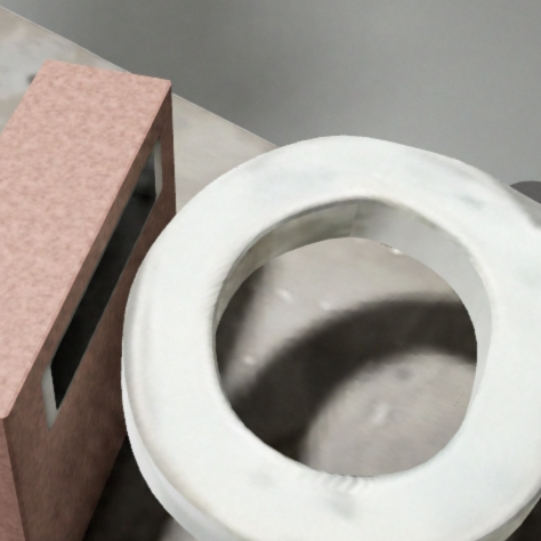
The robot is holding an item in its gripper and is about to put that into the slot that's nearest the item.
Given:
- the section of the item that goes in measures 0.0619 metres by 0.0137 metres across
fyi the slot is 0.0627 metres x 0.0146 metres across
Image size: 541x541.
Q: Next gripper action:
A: Tilt the item's tail end 9 deg towards the camera, pivoting on its leading end. Turn it 10 deg clockwise, as seen from its tail end. Move the item 6.2 mm up in the image and 2.3 mm away from the camera. Then push it straight in.
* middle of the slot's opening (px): [107, 273]
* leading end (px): [128, 309]
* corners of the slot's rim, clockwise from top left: [153, 149], [156, 198], [56, 412], [50, 364]
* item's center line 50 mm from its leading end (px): [373, 364]
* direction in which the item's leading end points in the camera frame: [-0.97, -0.21, 0.13]
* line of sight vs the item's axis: 84 deg
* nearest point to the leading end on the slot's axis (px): [137, 280]
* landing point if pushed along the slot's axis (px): [98, 302]
